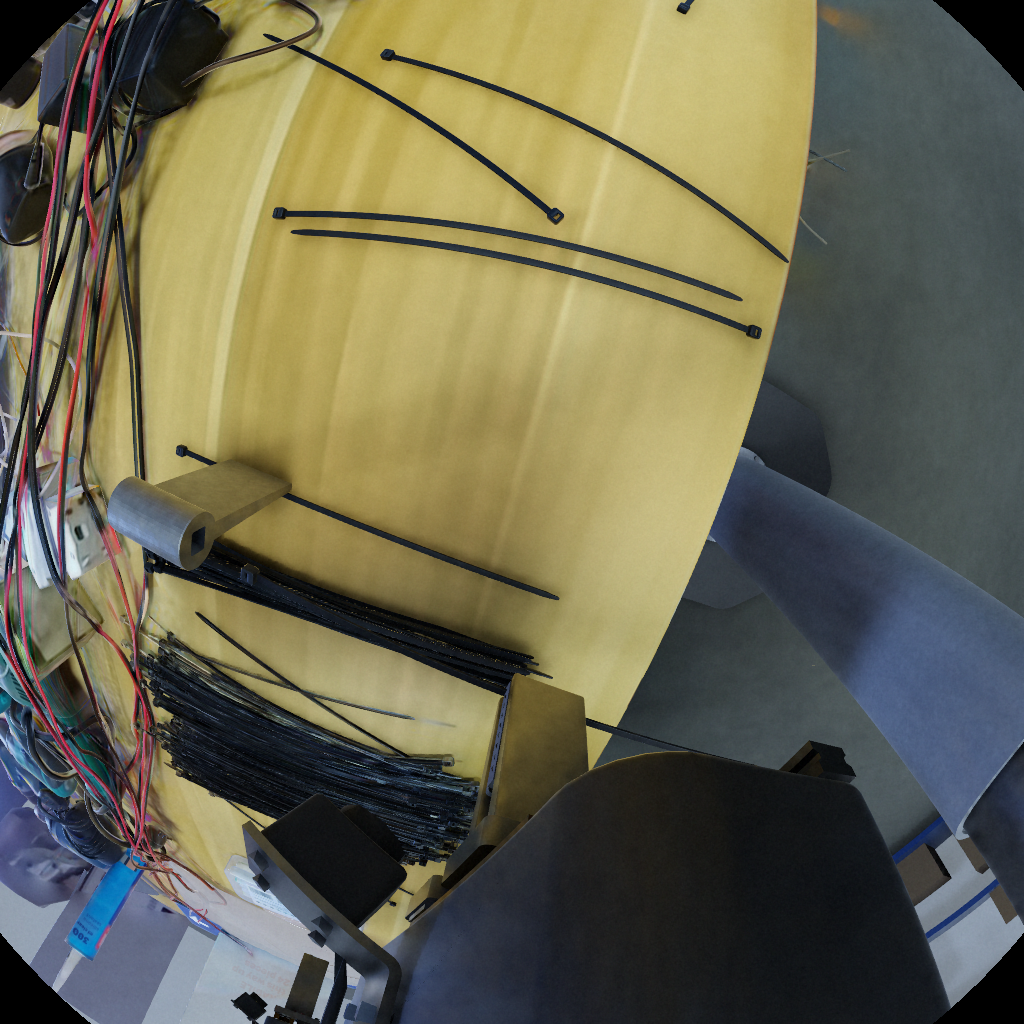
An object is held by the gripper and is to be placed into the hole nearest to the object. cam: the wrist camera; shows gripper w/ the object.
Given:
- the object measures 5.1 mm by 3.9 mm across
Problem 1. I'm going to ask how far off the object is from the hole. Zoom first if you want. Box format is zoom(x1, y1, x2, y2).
zoom(160, 480, 300, 620)
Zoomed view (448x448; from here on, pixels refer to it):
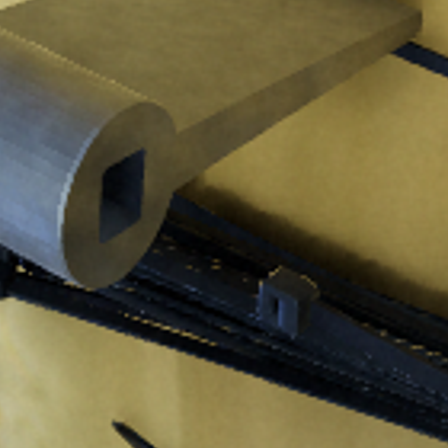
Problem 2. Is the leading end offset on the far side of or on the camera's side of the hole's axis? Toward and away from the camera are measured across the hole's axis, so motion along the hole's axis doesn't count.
far side
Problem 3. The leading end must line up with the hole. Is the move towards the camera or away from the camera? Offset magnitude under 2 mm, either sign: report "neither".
towards
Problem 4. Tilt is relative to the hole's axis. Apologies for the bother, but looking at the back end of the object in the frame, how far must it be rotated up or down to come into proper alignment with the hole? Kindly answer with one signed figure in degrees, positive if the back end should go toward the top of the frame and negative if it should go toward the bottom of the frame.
+4°
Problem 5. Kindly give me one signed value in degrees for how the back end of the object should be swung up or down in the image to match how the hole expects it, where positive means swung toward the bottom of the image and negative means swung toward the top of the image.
-4°
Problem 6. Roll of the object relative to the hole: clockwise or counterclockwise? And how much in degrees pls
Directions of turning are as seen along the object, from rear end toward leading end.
Unclear from this view: probably between 21° clockwise and 9° counterclockwise. I'd look again from closer, or from another side.
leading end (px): [267, 290]
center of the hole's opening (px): [122, 196]
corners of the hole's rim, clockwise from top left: [102, 170], [146, 146], [141, 219], [98, 246]
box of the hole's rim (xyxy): [98, 146, 146, 246]
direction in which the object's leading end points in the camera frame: [-0.92, -0.40, -0.03]
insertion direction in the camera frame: [-0.94, -0.34, -0.06]
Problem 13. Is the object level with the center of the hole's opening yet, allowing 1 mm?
no
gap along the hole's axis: 17.8 mm
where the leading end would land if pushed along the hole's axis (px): [136, 226]
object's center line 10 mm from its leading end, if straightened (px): [347, 326]
